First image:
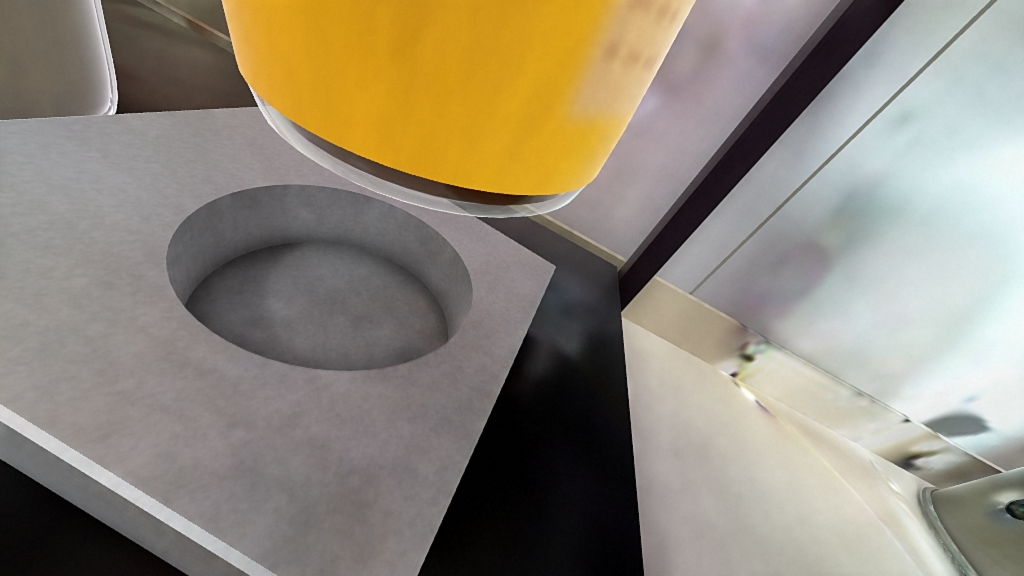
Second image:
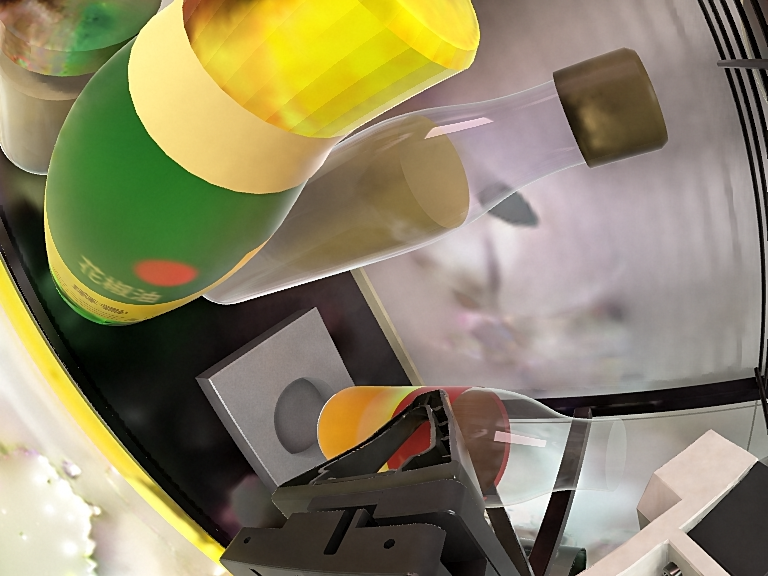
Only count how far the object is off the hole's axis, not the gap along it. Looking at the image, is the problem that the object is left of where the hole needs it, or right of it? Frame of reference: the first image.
It's right of it.
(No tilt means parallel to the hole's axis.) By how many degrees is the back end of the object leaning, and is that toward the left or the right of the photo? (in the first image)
7°, toward the left.
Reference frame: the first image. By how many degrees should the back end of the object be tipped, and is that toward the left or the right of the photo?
7°, toward the right.
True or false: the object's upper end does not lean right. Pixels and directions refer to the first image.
true
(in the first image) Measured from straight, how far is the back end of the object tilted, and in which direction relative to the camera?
4°, toward the camera
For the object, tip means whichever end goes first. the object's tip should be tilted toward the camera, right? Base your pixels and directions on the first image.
yes
